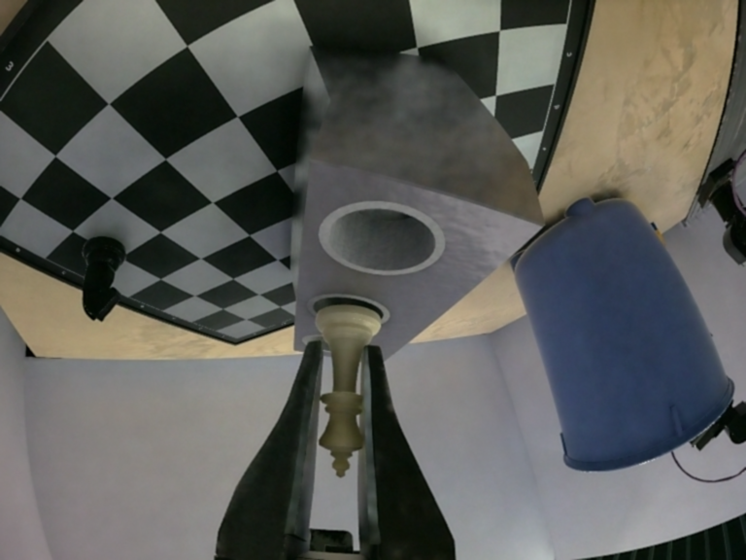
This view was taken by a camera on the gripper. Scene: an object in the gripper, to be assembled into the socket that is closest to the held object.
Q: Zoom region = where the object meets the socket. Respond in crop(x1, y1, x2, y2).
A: crop(210, 230, 480, 500)
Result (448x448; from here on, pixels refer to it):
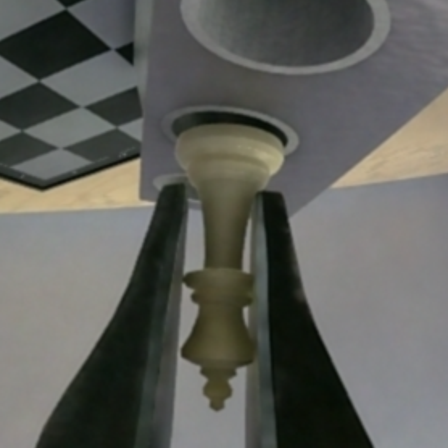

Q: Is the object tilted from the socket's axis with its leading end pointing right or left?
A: left

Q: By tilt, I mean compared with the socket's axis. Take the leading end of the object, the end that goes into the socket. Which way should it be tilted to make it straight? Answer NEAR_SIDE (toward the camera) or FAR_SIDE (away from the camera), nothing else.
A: NEAR_SIDE

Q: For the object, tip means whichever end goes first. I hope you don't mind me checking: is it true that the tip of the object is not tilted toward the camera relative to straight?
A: Yes

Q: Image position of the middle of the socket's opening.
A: (229, 136)

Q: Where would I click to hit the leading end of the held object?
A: (229, 145)

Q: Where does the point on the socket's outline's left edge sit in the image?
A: (171, 128)

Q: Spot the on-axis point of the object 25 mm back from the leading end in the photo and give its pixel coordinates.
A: (224, 247)

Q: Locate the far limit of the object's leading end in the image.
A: (227, 164)

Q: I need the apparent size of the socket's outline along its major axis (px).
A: 118

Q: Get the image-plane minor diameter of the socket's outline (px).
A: 44

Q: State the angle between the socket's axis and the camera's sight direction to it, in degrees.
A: 68

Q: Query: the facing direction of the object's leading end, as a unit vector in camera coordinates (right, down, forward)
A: [0.02, -0.87, 0.49]

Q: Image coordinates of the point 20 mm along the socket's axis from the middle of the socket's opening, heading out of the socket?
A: (218, 215)

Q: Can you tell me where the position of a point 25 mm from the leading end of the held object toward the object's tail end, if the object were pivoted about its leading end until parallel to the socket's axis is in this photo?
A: (216, 247)

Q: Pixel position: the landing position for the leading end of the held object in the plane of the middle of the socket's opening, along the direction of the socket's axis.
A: (231, 135)

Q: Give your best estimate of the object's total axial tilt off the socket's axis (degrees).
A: 4
